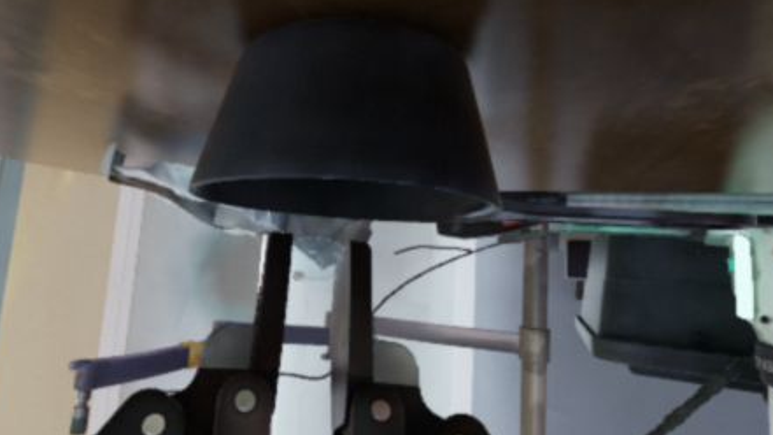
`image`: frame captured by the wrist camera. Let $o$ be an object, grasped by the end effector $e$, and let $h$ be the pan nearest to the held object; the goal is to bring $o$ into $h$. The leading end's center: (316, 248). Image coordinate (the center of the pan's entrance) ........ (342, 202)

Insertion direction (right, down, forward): [0.07, -0.99, 0.14]

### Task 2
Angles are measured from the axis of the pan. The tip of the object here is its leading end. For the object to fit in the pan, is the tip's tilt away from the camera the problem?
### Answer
Yes

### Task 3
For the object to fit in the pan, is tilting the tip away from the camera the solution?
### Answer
No

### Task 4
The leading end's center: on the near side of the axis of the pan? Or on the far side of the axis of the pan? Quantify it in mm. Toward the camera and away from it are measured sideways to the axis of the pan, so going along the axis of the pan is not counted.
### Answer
Hard to tell from this view: somewhere between 11 mm to the near side and 7 mm to the far side. A closer look or another angle would help.
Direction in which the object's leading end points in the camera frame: [0.05, -0.83, 0.55]

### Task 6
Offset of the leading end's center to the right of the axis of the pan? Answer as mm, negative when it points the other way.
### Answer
-7

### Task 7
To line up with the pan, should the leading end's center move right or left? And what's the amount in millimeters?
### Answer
Right, 7 mm
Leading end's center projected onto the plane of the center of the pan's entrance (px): (319, 200)
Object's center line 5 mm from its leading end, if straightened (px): (314, 265)
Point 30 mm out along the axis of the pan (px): (335, 303)
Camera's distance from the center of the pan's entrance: 14.4 cm
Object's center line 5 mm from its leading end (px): (315, 264)
